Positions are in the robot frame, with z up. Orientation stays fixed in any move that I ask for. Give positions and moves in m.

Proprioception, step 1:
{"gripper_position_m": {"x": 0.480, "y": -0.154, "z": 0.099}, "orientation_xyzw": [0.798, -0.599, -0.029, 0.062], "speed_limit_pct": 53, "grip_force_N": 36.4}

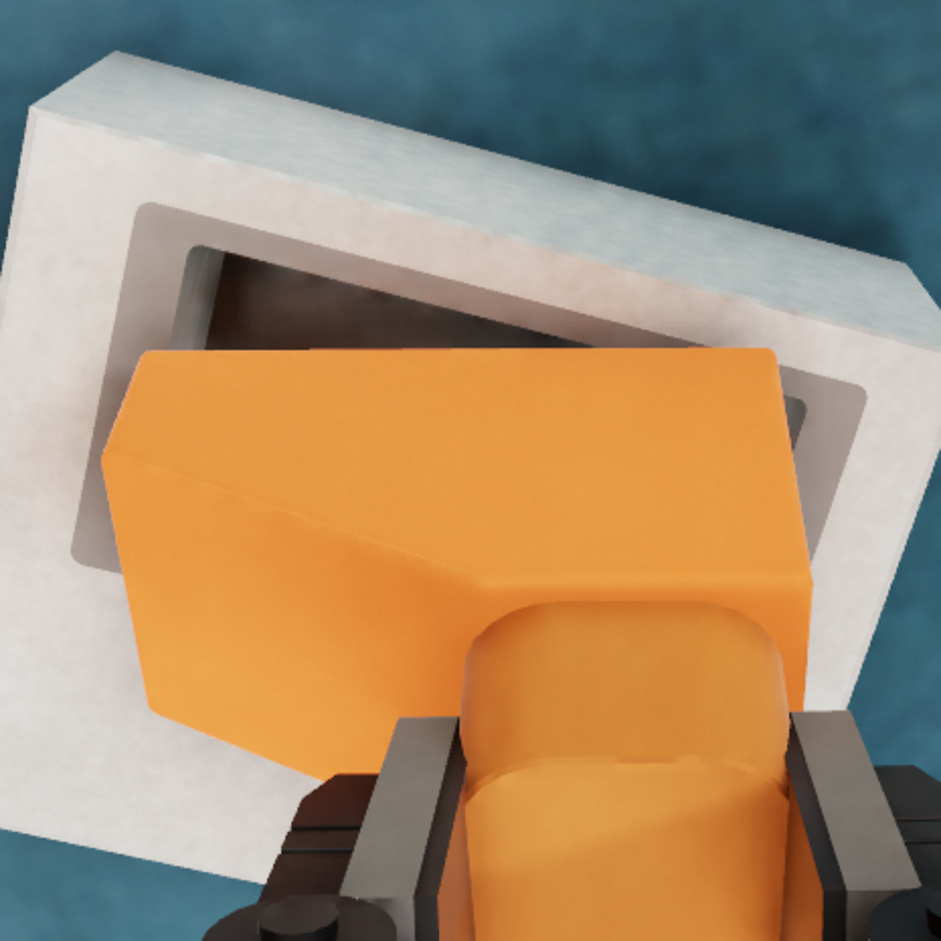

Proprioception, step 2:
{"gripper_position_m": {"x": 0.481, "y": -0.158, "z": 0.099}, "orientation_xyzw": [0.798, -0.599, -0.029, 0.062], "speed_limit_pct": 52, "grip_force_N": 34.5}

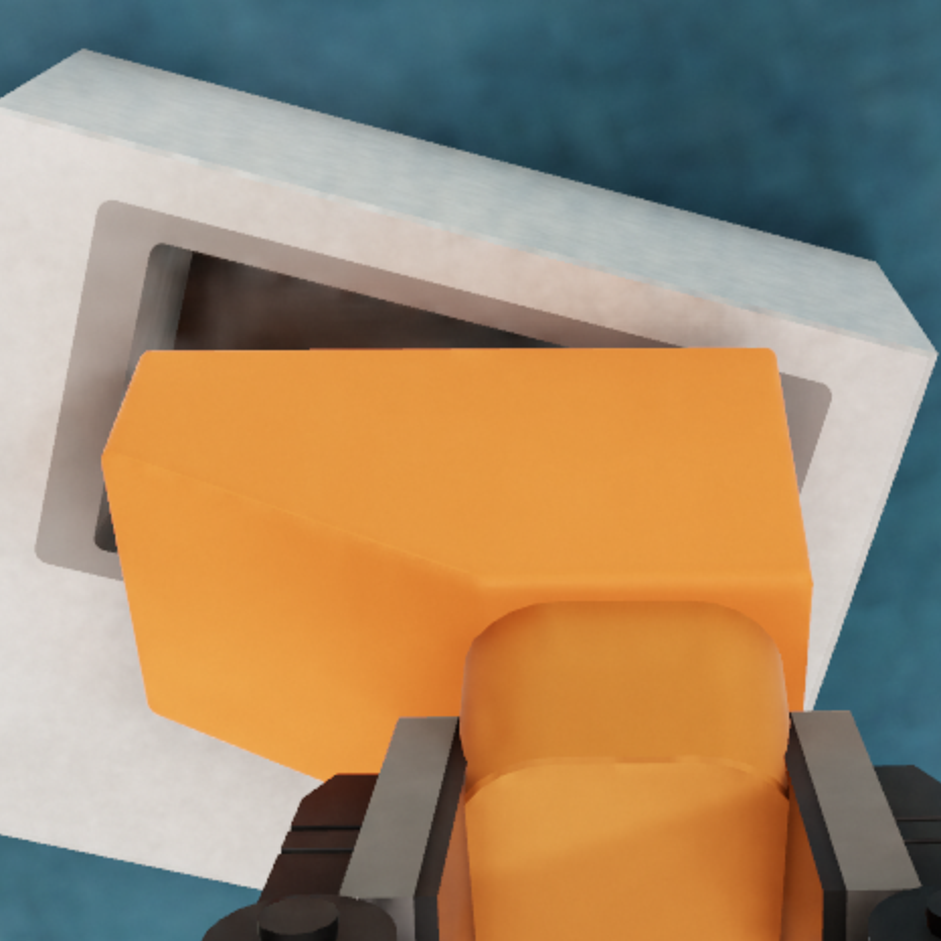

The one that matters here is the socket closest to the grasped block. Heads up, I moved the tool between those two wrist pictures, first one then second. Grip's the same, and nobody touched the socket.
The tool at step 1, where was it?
{"x": 0.480, "y": -0.154, "z": 0.099}
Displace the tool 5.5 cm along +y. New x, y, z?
{"x": 0.481, "y": -0.103, "z": 0.099}
